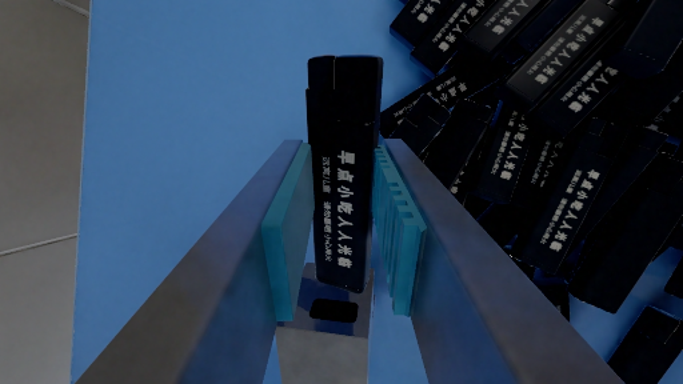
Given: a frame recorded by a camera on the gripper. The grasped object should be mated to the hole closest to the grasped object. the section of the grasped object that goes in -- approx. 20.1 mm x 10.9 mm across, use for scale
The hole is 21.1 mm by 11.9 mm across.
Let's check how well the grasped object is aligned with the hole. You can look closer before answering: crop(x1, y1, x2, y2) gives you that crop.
crop(180, 34, 530, 384)
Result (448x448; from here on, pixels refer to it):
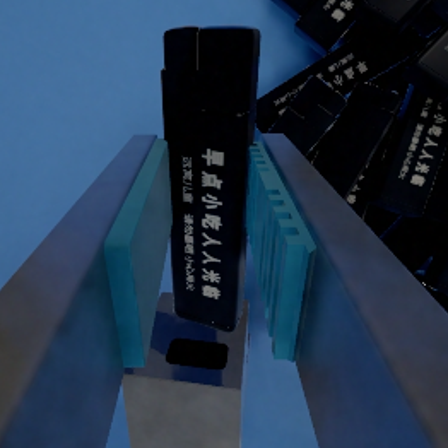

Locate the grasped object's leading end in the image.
(208, 313)

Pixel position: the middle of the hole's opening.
(197, 353)

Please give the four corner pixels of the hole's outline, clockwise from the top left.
(172, 337), (229, 344), (225, 370), (163, 362)

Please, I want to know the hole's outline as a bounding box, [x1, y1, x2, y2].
[163, 337, 229, 370]

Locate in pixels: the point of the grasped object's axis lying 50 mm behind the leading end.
(208, 158)

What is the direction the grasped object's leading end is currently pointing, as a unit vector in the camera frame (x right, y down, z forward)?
[0.00, 0.90, 0.44]

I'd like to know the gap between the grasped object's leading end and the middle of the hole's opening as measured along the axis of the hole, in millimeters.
22 mm

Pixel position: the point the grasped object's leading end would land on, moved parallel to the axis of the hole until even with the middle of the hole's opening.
(209, 368)

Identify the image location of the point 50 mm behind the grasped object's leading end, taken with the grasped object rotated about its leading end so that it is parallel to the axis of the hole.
(205, 153)

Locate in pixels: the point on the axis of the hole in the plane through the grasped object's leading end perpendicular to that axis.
(195, 300)

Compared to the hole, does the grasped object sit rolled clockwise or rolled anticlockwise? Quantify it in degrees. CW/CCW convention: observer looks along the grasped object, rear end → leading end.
clockwise, 12.9°

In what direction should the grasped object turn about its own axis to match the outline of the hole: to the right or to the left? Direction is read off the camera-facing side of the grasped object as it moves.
right

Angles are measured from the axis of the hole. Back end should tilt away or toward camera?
away

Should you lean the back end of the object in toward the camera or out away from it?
away

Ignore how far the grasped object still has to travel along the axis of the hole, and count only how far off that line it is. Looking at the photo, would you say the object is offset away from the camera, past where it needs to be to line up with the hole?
No

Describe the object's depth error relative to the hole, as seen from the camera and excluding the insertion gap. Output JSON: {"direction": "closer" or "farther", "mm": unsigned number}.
{"direction": "closer", "mm": 7}

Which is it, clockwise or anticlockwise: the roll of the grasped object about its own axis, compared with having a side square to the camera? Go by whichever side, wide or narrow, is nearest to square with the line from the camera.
clockwise

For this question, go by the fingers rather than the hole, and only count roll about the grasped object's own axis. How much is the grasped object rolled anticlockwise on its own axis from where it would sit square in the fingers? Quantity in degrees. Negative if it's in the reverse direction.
-22.6
